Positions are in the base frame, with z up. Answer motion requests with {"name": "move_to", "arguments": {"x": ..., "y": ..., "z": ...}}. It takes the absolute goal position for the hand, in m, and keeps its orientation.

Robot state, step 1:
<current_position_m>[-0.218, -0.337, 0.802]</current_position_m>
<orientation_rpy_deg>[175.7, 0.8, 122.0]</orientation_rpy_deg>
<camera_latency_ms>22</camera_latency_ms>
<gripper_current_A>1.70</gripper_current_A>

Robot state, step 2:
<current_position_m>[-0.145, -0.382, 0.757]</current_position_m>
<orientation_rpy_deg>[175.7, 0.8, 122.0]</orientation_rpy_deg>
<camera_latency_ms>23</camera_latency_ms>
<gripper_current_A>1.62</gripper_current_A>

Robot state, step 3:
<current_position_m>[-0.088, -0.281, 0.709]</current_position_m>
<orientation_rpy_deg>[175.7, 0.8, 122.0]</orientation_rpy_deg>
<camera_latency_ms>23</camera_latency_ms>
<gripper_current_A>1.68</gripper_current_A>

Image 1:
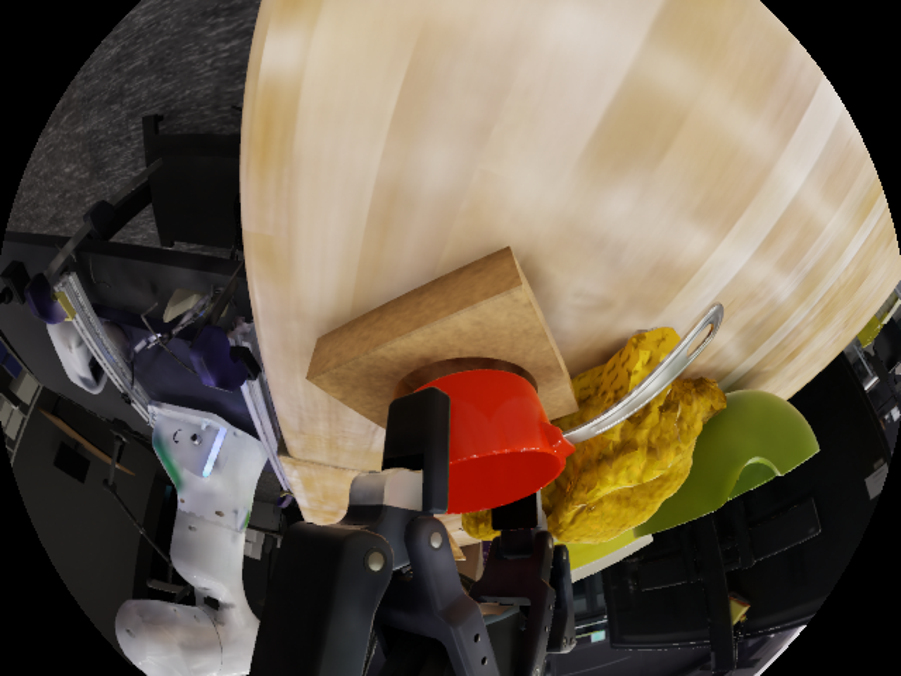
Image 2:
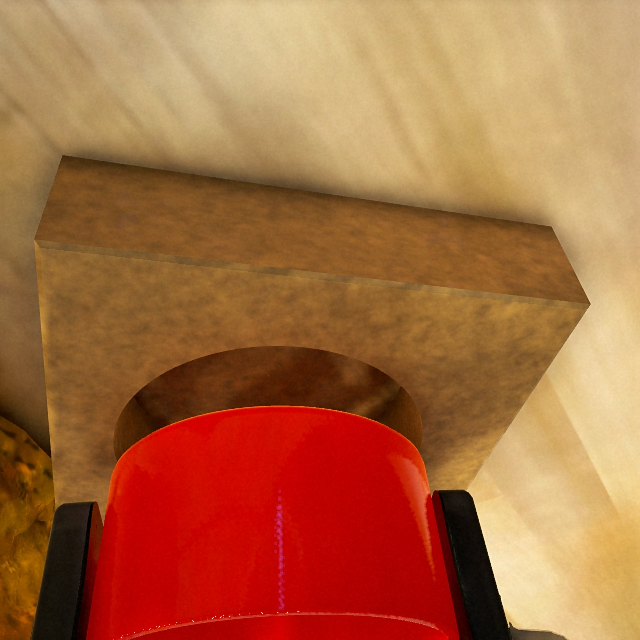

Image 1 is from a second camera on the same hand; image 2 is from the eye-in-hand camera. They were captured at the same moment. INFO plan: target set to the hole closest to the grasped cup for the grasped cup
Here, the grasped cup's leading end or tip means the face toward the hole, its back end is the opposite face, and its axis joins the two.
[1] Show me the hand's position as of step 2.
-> [-0.145, -0.382, 0.757]
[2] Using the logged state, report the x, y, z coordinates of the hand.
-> [-0.088, -0.281, 0.709]
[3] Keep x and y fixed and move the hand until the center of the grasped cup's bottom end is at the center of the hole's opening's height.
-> {"name": "move_to", "arguments": {"x": -0.088, "y": -0.281, "z": 0.703}}
